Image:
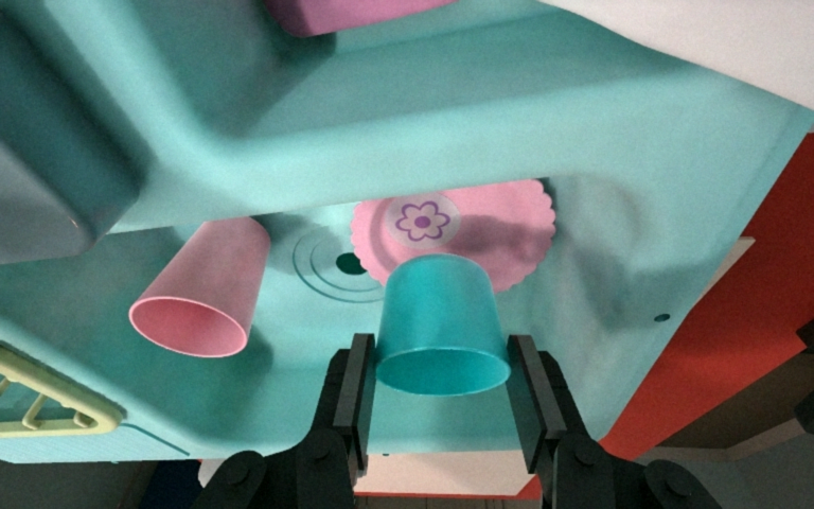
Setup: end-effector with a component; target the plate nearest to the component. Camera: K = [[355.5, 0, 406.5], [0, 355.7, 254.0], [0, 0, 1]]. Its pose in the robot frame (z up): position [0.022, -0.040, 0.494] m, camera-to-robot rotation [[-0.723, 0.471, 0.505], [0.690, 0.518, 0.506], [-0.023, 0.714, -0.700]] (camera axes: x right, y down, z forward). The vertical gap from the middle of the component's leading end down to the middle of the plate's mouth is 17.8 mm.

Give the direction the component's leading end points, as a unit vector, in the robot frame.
[-0.08, -0.08, -0.99]
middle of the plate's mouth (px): x=446, y=242
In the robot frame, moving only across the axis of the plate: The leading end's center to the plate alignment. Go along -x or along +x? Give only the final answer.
-x
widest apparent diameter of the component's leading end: 91 px
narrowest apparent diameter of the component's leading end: 51 px
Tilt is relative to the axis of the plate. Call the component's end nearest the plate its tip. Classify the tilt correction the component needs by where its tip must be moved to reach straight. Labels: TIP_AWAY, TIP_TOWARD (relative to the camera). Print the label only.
TIP_AWAY
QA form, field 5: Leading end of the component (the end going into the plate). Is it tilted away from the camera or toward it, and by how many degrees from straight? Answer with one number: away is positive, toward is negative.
-6°
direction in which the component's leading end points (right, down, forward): [0.02, -0.79, 0.61]
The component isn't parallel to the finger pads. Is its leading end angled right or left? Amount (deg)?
0 deg
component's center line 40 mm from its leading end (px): x=440, y=370
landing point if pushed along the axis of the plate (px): x=436, y=249
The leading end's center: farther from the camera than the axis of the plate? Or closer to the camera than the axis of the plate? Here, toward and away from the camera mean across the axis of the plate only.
farther
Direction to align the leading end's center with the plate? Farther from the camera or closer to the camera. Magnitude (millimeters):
closer, 4 mm
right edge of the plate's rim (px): x=533, y=236
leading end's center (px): x=437, y=278
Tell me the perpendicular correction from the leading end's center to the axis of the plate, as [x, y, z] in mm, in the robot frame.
[-6.2, -0.1, 0.0]
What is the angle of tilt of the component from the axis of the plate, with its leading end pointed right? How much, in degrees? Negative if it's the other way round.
1
